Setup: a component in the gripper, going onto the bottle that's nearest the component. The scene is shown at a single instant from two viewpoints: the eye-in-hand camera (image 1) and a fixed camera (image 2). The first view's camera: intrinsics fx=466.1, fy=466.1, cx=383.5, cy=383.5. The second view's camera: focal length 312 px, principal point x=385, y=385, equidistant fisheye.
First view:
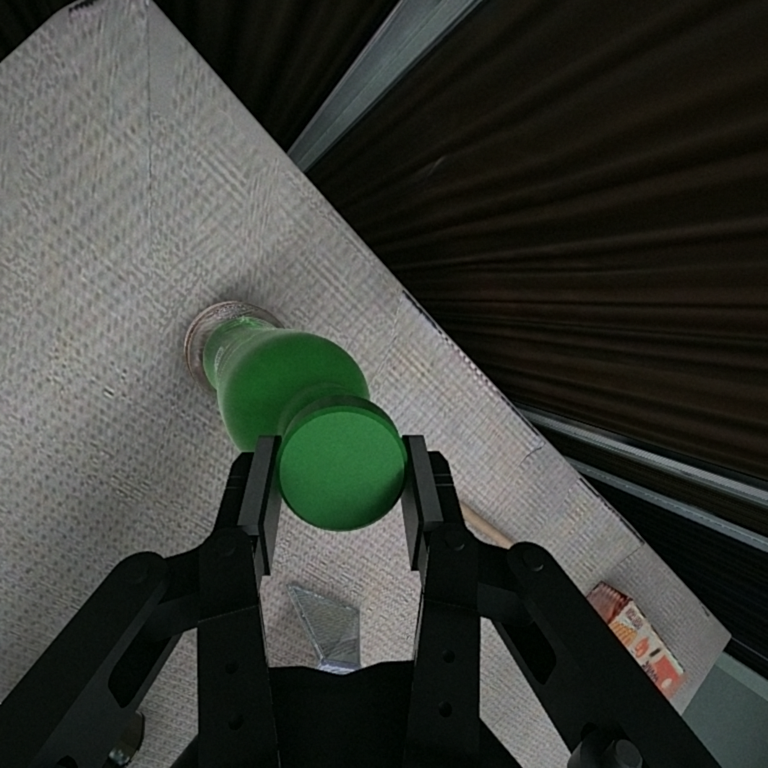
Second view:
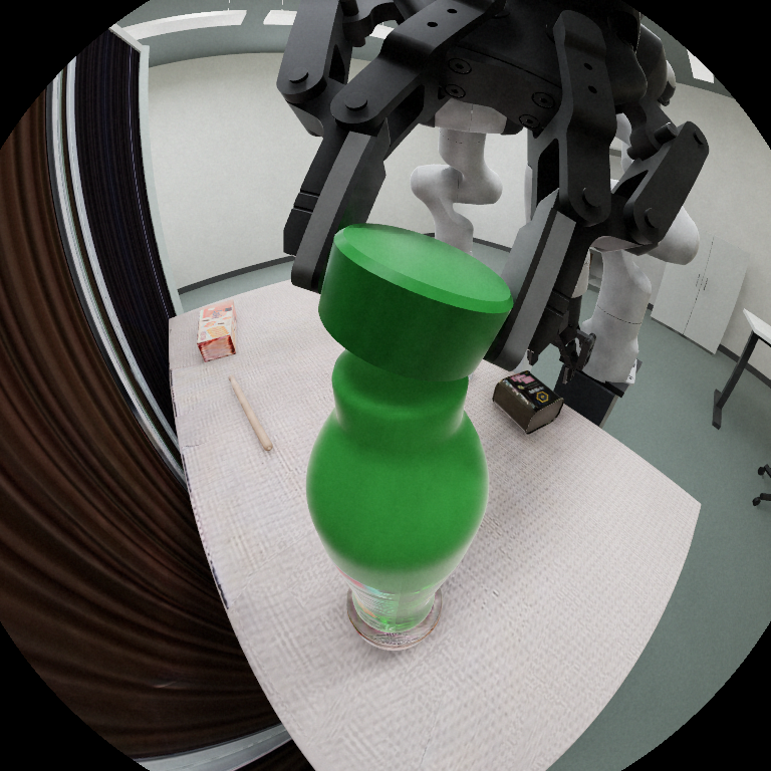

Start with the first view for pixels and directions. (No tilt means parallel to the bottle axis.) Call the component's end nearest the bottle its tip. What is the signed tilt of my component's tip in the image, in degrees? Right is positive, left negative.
18°
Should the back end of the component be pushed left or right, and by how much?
Right, 18°
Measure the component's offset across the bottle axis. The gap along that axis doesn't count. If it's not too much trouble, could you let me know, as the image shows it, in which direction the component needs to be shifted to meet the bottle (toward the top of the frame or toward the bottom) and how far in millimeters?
Toward the top of the frame, 3.0 mm
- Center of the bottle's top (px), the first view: x=333, y=436
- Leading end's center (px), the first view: x=342, y=452
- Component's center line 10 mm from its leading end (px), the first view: x=342, y=463
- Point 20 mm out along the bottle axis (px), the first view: x=352, y=453
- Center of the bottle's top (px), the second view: x=400, y=364
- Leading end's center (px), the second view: x=403, y=322
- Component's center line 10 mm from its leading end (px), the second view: x=418, y=285
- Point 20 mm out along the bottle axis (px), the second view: x=401, y=286
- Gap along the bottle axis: 10.1 mm
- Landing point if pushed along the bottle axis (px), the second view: x=402, y=358
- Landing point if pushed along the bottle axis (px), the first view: x=333, y=444
